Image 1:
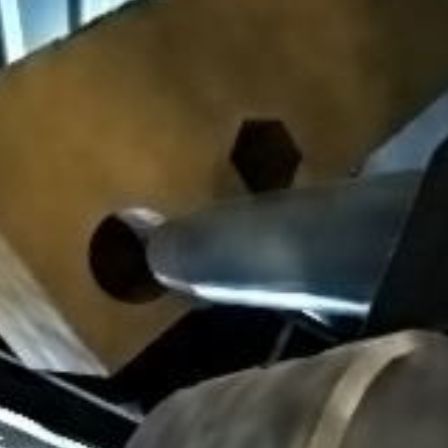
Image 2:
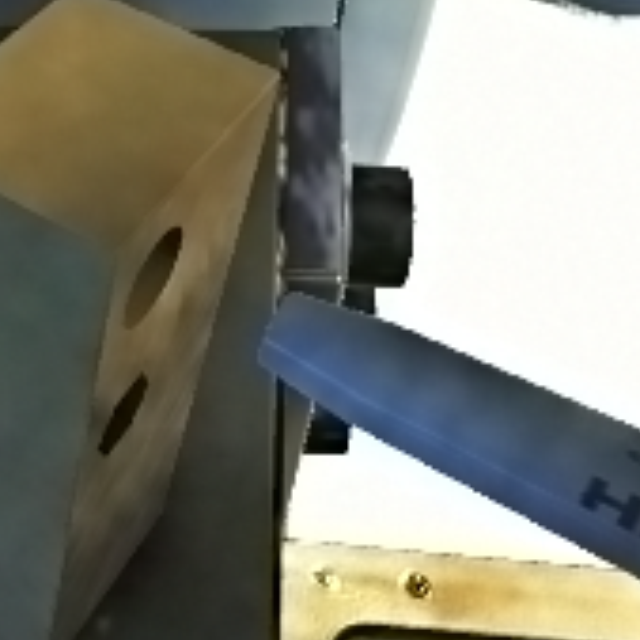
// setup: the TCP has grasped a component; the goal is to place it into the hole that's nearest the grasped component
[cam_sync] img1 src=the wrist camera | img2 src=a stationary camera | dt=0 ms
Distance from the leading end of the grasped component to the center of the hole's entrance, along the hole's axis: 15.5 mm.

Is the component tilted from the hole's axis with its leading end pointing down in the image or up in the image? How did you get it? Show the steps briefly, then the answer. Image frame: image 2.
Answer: Leading end at (275, 326)
30 mm back along its center line: (532, 451)
If it were straight, that would be at (528, 457)
The difference has a component of 7.6 px up in the image
At about 9.47 px/mm, that's 7.6 / 9.47 = 0.8 mm
Its tail end leans asin(0.8 / 30) = 2° that way, so its leading end points down in the image
Answer: Down

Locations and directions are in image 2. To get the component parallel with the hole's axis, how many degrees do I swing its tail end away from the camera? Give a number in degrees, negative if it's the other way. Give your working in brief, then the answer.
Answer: If it were straight, the component would be seen about 81° from end-on
It's seen about 80° from end-on
Its tail end leans 81 - 80 = 1° towards the camera, so its leading end points away from the camera
Answer: 1
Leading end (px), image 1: (179, 252)
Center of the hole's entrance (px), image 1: (137, 255)
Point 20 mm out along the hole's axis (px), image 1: (208, 249)
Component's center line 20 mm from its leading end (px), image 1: (259, 250)
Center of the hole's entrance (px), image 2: (153, 278)
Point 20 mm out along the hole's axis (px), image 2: (305, 357)
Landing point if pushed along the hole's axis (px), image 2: (158, 266)
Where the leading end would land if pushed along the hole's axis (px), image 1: (126, 257)

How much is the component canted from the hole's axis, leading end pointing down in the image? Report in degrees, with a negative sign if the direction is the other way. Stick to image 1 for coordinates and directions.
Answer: -1

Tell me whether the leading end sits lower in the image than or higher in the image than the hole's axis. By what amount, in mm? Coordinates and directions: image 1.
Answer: 0.1 mm lower
